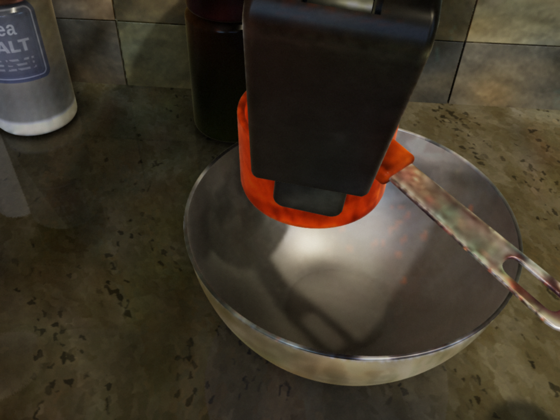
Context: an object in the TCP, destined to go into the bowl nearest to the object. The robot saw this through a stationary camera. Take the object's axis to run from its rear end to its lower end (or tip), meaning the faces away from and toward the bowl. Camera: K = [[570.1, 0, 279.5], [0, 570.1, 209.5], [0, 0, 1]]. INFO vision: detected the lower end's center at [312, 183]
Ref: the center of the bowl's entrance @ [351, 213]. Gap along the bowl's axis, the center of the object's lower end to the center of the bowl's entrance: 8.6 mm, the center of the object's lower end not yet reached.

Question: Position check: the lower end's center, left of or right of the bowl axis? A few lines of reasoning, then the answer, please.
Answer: Lower end at [312, 183], bowl at [351, 213]
Gap along the axis ≈ 8.6 mm
Pushed straight in, it lands at [310, 200]
Its miss has a component of 41.7 px left
Scale that way ≈ 2.7 px/mm
Offset = 41.7 / 2.7 = 15.4 mm
=> Left

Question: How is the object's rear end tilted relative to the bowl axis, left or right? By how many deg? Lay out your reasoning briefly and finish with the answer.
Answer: Lower end at [312, 183]
10 mm back along its center line: [314, 161]
If it were straight, that would be at [314, 161]
The difference has a component of 0.3 px left
At about 2.84 px/mm, that's 0.3 / 2.84 = 0.1 mm
Its rear end leans asin(0.1 / 10) = 1° that way, so its lower end points right
=> 1° left

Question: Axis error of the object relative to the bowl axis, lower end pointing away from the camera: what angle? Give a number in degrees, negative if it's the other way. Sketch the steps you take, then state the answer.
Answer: Lower end at [312, 183]
10 mm back along its center line: [314, 161]
If it were straight, that would be at [314, 161]
The difference has a component of 0.2 px away from the camera
At about 1.77 px/mm, that's 0.2 / 1.77 = 0.1 mm
Its rear end leans asin(0.1 / 10) = 1° that way, so its lower end points towards the camera
=> -1

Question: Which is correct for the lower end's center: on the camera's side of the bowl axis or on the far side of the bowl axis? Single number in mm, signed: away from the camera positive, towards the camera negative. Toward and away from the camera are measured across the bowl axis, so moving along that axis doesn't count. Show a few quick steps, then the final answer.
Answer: Lower end at [312, 183], bowl at [351, 213]
Gap along the axis ≈ 8.6 mm
Pushed straight in, it lands at [310, 200]
Its miss has a component of 8.0 px away from the camera
Scale that way ≈ 1.83 px/mm
Offset = 8.0 / 1.83 = 4.4 mm
=> 4.4

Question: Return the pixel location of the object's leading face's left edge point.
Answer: [244, 175]

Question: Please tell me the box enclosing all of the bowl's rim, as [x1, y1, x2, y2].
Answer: [187, 120, 519, 354]

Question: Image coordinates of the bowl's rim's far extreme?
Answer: [358, 121]

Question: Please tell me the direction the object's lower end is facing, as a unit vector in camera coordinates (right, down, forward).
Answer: [-0.02, 0.73, 0.68]

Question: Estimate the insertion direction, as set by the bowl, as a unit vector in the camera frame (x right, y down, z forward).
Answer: [-0.03, 0.72, 0.69]

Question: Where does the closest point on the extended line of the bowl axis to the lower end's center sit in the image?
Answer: [353, 196]

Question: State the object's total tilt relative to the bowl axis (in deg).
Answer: 1
